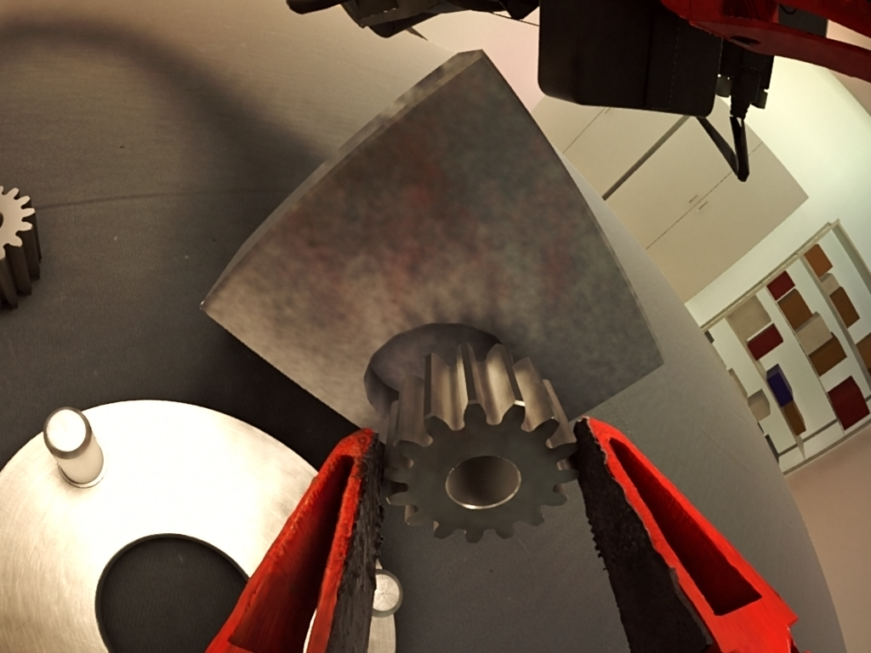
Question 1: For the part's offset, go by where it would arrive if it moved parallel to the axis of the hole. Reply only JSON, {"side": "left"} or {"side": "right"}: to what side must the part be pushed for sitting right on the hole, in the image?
{"side": "left"}
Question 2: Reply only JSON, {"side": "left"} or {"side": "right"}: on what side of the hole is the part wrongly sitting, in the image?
{"side": "right"}
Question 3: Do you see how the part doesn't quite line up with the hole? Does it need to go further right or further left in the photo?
It needs to go further left.
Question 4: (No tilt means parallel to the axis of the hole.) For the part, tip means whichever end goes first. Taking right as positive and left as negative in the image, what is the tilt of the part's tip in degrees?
2°
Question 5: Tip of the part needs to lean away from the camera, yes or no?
No
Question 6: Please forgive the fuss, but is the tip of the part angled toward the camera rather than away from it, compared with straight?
No
